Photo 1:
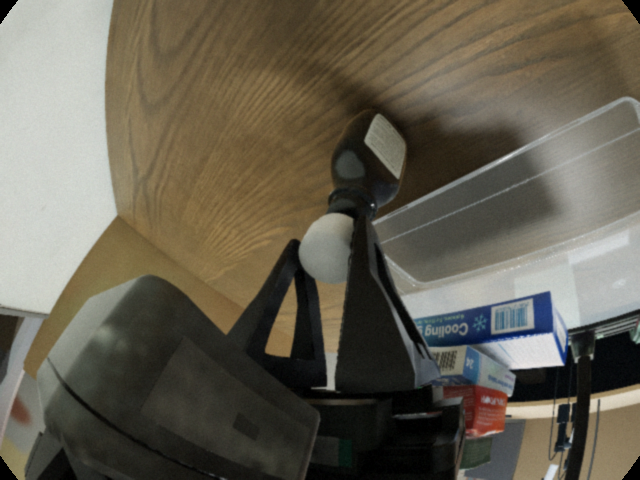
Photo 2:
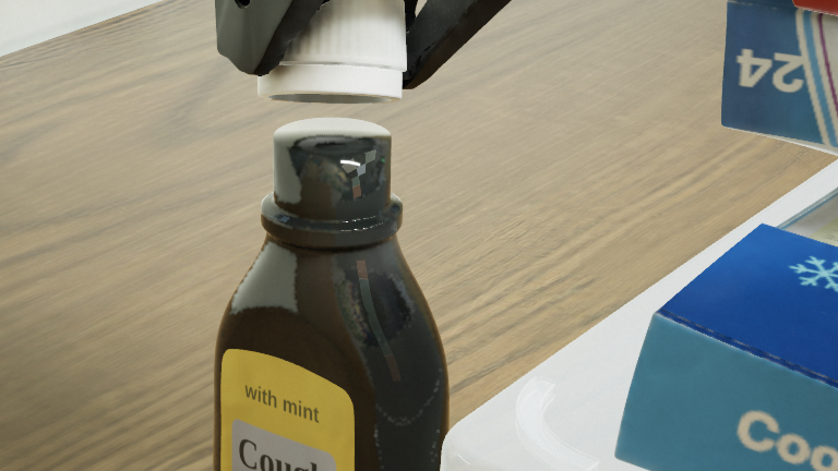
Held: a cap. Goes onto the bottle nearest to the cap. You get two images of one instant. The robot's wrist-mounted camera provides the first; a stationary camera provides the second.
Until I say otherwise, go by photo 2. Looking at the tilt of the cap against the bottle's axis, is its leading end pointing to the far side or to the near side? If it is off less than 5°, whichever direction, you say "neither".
Near side

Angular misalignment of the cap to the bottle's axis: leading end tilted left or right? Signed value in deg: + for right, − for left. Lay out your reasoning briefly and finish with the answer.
Leading end at (329, 98)
10 mm back along its center line: (330, 49)
If it were straight, that would be at (329, 51)
The difference has a component of 1.0 px right
At about 5.0 px/mm, that's 1.0 / 5.0 = 0.2 mm
Its tail end leans asin(0.2 / 10) = 1° that way, so its leading end points left
Answer: -1

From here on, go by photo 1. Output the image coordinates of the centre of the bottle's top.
(344, 226)

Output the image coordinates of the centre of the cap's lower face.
(338, 238)

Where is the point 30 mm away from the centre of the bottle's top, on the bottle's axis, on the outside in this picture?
(325, 272)

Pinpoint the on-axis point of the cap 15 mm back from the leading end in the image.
(331, 253)

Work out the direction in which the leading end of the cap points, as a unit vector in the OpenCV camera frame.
[0.28, -0.48, 0.83]

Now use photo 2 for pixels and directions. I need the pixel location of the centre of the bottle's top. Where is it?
(332, 136)

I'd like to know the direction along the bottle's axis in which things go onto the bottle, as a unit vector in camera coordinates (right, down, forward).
[-0.02, 0.93, 0.37]

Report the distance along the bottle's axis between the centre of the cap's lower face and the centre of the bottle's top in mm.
8.2 mm

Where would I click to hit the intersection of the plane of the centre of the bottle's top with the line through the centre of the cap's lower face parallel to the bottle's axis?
(329, 137)

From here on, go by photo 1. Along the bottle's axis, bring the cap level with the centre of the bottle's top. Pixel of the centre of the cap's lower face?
(343, 226)

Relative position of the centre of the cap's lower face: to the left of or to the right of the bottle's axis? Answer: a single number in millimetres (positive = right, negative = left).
-0.5

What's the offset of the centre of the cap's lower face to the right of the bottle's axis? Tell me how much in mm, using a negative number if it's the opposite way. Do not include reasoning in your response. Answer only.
-0.5
